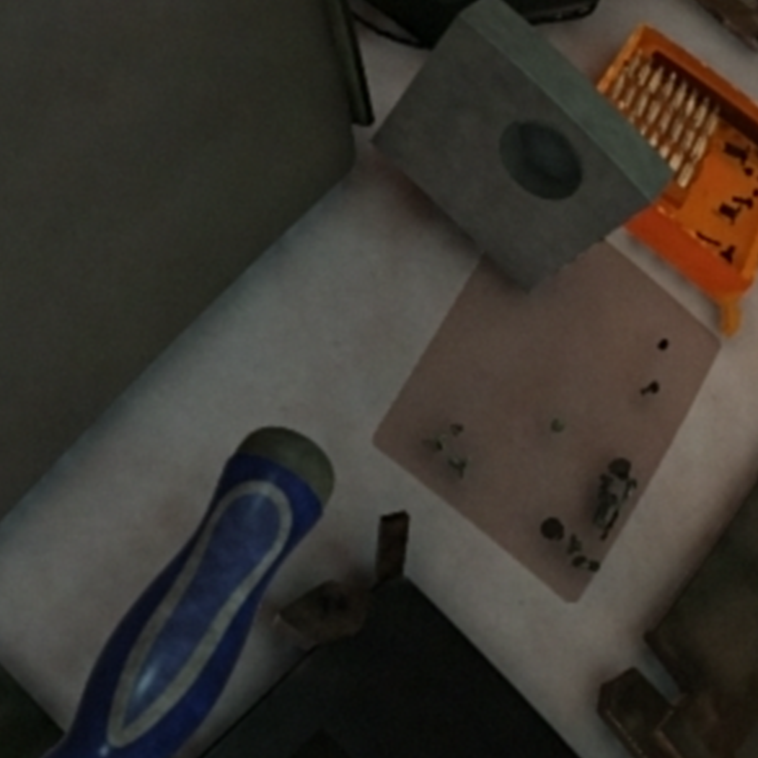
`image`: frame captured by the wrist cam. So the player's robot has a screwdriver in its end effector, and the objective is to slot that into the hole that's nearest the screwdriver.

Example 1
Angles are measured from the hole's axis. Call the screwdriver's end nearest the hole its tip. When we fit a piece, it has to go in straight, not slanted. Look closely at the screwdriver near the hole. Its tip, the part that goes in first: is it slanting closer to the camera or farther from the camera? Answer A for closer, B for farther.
B
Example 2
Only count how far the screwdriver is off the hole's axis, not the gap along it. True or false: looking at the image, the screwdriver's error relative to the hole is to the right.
True
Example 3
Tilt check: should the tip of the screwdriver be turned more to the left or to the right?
right
